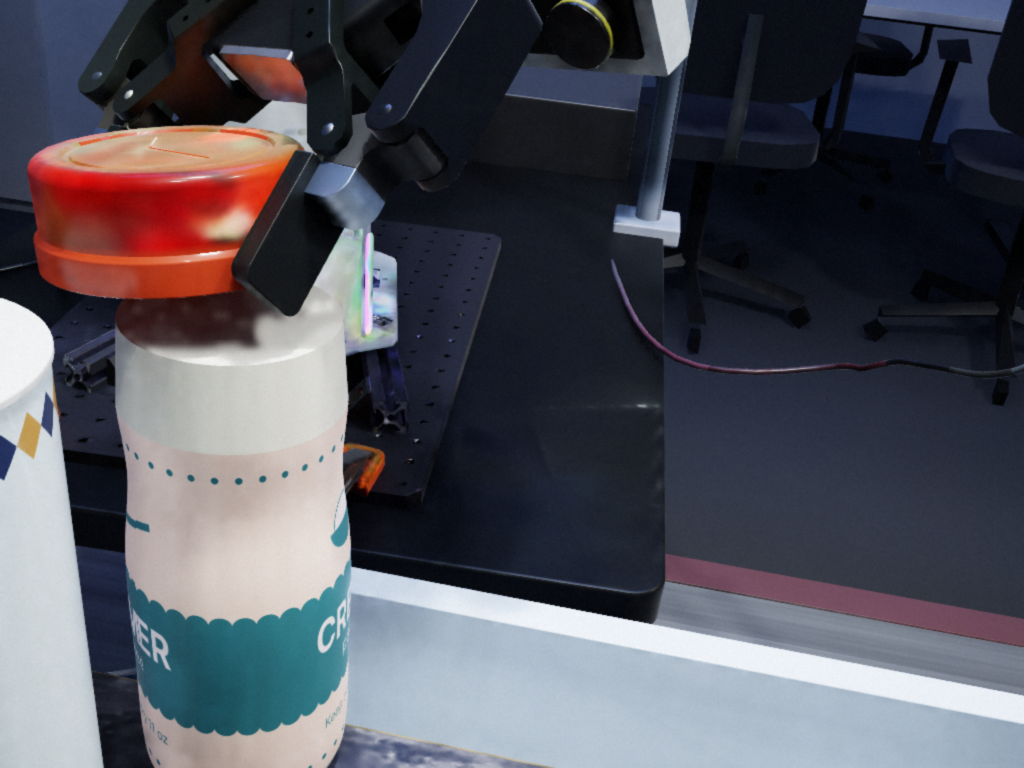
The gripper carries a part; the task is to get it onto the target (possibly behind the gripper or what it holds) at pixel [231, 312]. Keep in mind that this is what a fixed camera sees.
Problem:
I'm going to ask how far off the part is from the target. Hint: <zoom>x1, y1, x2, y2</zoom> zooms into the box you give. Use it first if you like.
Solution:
<zoom>0, 0, 630, 630</zoom>
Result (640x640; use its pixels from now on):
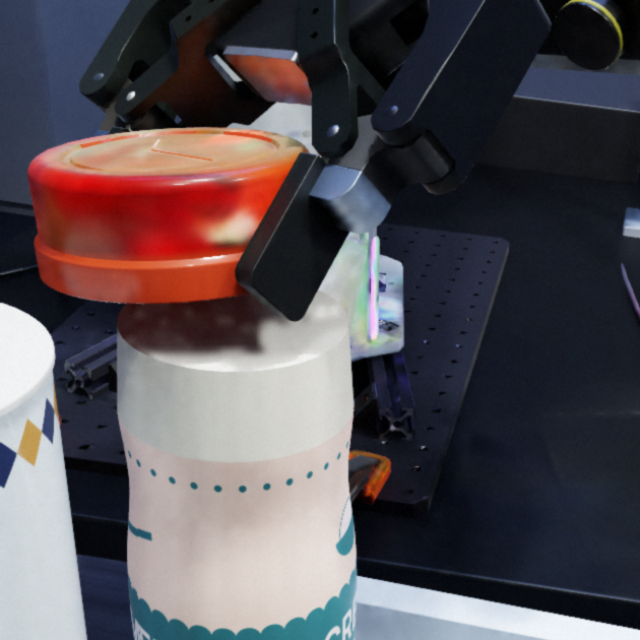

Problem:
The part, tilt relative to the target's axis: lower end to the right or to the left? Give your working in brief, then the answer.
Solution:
Lower end at [187, 260]
30 mm back along its center line: [174, 151]
If it were straight, that would be at [181, 154]
The difference has a component of 7.2 px to the left
At about 3.96 px/mm, that's 7.2 / 3.96 = 1.8 mm
Its back end leans asin(1.8 / 30) = 3° that way, so its lower end points to the right
=> right

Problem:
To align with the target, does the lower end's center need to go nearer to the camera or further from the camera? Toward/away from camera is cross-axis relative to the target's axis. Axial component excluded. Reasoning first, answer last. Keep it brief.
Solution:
Lower end at [187, 260], target at [235, 317]
Gap along the axis ≈ 13.0 mm
Pushed straight on, it lands at [189, 303]
Its miss has a component of 15.2 px further from the camera
Scale that way ≈ 1.53 px/mm
Offset = 15.2 / 1.53 = 9.9 mm
=> nearer

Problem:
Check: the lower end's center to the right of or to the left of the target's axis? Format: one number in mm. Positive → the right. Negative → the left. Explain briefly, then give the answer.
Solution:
Lower end at [187, 260], target at [235, 317]
Gap along the axis ≈ 13.0 mm
Pushed straight on, it lands at [189, 303]
Its miss has a component of 44.8 px to the left
Scale that way ≈ 3.71 px/mm
Offset = 44.8 / 3.71 = 12.1 mm
=> -12.1

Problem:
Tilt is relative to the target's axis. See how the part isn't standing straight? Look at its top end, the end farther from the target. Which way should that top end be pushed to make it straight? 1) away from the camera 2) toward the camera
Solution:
2

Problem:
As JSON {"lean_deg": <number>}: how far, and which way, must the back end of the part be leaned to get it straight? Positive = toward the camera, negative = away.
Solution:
{"lean_deg": 7}
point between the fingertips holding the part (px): [148, 302]
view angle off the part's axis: 74°
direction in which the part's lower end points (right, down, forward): [0.00, 0.92, 0.39]
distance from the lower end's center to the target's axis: 15.7 mm
